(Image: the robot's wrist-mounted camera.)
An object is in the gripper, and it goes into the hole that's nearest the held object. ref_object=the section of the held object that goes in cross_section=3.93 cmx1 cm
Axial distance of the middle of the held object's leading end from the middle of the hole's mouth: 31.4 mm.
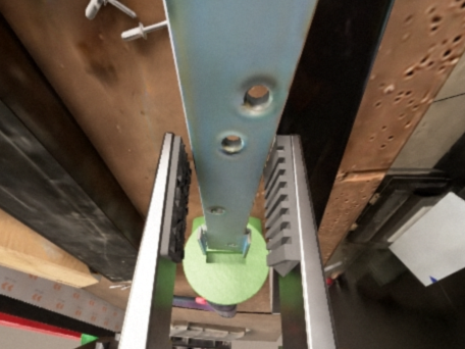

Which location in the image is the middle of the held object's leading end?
(224, 251)

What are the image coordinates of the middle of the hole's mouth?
(225, 257)

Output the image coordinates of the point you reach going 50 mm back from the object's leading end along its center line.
(225, 236)

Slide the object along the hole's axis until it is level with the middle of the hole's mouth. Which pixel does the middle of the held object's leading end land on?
(225, 257)

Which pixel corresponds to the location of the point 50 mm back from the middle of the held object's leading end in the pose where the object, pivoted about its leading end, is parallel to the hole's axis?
(223, 238)

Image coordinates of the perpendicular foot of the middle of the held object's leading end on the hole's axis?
(225, 251)
